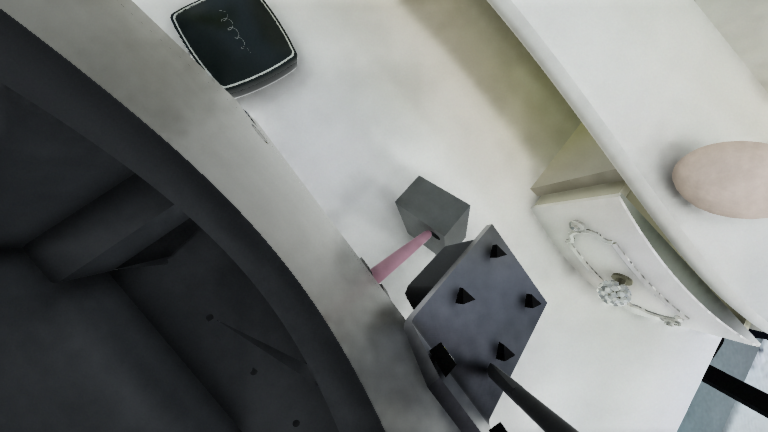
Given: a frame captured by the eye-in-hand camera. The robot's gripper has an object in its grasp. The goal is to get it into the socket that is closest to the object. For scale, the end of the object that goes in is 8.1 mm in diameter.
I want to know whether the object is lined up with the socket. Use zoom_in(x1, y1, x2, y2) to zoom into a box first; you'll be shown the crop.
zoom_in(360, 190, 460, 290)
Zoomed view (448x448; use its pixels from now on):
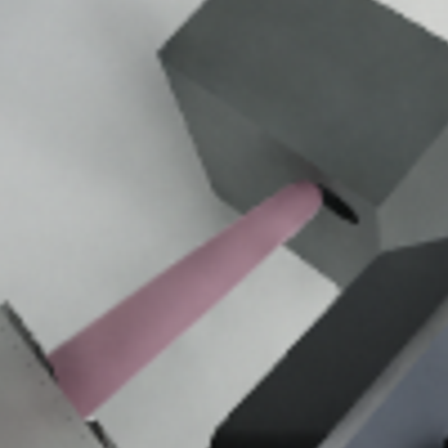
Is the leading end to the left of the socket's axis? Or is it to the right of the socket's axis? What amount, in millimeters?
left, 3.5 mm
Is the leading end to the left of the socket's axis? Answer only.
yes
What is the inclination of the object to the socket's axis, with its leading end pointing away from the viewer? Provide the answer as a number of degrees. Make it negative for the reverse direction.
+1
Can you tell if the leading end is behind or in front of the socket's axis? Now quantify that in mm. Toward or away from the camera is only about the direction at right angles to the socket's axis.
Hard to tell from this view: somewhere between 9.0 mm in front and 2.0 mm behind. A closer look or another angle would help.
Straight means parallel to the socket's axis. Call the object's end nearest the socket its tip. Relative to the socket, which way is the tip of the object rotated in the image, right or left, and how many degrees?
Right, 11 degrees
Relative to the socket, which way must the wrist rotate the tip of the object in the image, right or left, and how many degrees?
Left, 11 degrees
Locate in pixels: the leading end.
(315, 188)
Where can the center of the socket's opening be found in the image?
(334, 203)
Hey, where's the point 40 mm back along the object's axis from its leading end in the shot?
(97, 361)
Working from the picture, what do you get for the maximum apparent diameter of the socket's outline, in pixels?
60 px
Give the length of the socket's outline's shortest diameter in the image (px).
15 px
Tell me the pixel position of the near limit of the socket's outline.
(340, 197)
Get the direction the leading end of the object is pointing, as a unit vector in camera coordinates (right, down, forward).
[0.79, -0.59, 0.16]
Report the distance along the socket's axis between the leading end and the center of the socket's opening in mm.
1.2 mm
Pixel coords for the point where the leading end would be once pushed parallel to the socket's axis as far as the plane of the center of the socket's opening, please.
(320, 182)
